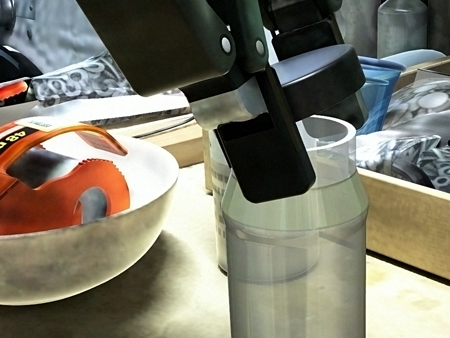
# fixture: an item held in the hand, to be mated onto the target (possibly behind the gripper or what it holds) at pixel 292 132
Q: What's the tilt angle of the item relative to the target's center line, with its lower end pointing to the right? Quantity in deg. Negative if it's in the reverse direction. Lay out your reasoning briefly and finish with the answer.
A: Lower end at (289, 107)
10 mm back along its center line: (278, 77)
If it were straight, that would be at (288, 76)
The difference has a component of 10.5 px to the left
At about 3.25 px/mm, that's 10.5 / 3.25 = 3.2 mm
Its rear end leans asin(3.2 / 10) = 19° that way, so its lower end points to the right
So: +19
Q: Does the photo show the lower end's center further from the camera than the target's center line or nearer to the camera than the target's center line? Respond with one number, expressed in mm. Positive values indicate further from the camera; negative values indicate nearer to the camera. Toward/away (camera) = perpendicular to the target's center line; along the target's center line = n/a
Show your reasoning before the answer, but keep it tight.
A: Lower end at (289, 107), target at (292, 132)
Gap along the axis ≈ 9.3 mm
Pushed straight on, it lands at (290, 136)
Its miss has a component of 4.3 px nearer to the camera
Scale that way ≈ 0.94 px/mm
Offset = 4.3 / 0.94 = 4.6 mm
So: -4.6
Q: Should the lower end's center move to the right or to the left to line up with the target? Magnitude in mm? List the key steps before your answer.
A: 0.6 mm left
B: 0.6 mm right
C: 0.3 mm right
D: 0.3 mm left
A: Lower end at (289, 107), target at (292, 132)
Gap along the axis ≈ 9.3 mm
Pushed straight on, it lands at (290, 136)
Its miss has a component of 2.0 px to the left
Scale that way ≈ 3.17 px/mm
Offset = 2.0 / 3.17 = 0.6 mm
So: B
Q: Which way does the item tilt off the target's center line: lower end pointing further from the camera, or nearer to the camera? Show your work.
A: If it were straight, the item would be seen about 74° from end-on
It's seen about 79° from end-on
Its rear end leans 79 - 74 = 5° further from the camera, so its lower end points nearer to the camera
So: nearer
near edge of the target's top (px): (293, 152)
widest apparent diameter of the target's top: 126 px
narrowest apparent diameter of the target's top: 37 px
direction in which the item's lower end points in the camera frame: [0.36, 0.91, 0.22]
